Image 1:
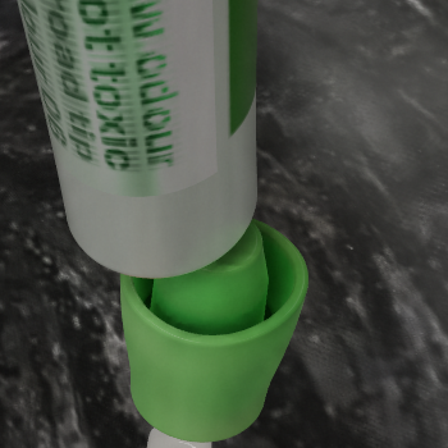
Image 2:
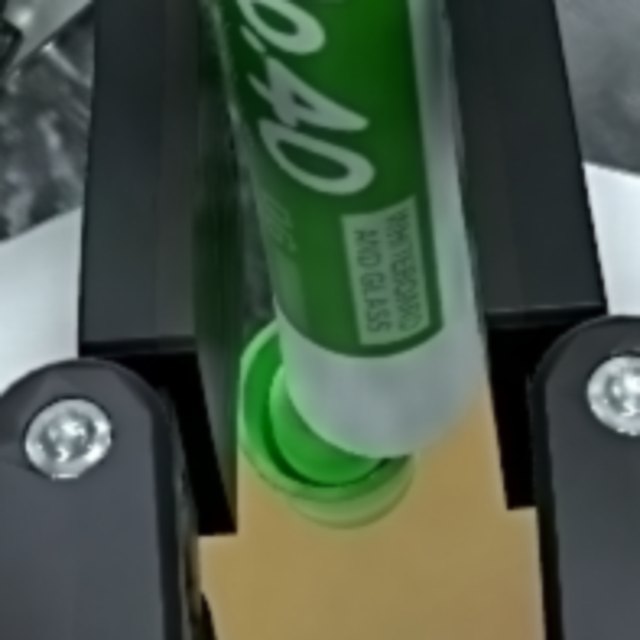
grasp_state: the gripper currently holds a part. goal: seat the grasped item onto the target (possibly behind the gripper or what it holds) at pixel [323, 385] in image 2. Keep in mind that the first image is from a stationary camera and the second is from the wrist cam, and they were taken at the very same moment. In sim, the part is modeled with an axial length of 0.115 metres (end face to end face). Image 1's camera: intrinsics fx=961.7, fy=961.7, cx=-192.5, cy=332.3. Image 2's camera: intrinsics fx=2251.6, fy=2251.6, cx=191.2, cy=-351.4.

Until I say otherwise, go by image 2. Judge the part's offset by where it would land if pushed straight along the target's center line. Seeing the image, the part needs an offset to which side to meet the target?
The left
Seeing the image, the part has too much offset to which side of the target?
The right
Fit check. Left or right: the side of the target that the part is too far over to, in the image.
Right
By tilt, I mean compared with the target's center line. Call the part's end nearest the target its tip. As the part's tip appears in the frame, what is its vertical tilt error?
Tip tilted down
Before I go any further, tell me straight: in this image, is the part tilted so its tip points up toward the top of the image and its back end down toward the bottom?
No
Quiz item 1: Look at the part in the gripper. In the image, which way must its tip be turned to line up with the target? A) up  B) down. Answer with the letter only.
A
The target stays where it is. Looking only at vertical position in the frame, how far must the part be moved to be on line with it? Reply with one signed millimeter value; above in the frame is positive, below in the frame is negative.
-0.8 mm
